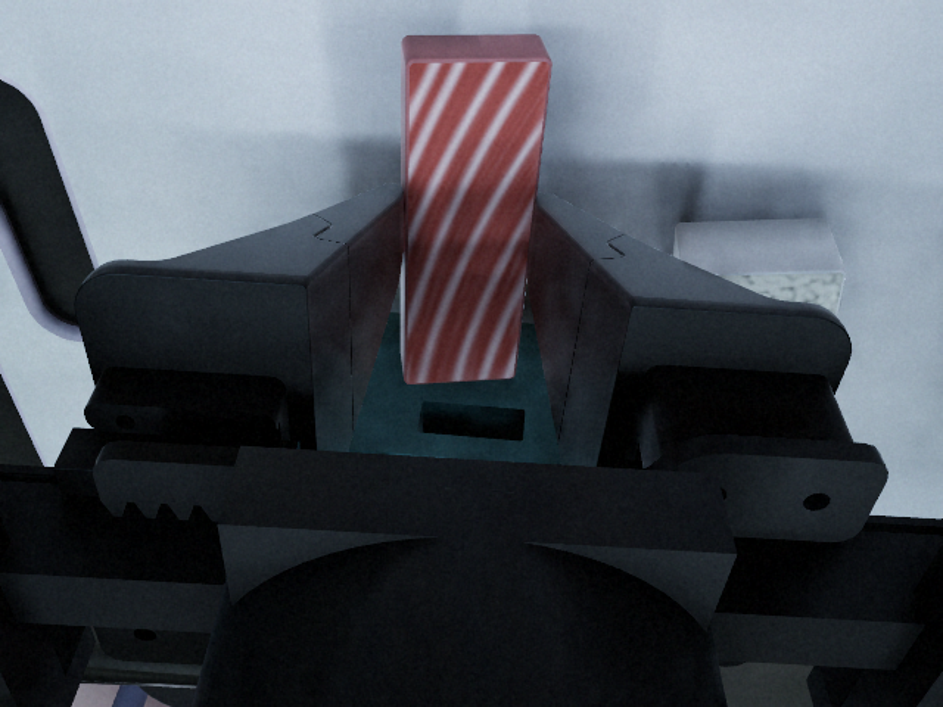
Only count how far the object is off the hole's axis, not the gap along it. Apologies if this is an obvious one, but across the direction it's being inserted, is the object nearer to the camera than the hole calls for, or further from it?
nearer
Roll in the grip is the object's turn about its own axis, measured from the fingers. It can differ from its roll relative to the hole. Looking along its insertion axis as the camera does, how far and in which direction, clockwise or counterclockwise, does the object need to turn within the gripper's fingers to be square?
It needs to turn 9° clockwise in the fingers.
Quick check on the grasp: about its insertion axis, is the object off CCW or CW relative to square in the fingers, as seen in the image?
CCW
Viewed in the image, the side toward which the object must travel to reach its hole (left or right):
Right
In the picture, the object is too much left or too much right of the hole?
Too much left
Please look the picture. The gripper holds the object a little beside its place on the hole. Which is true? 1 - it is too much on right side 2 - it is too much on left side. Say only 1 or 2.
2
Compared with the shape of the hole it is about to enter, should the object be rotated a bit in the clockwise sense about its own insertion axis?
Yes
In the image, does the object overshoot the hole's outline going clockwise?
No.
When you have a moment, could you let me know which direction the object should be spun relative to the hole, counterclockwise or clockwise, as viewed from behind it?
Clockwise
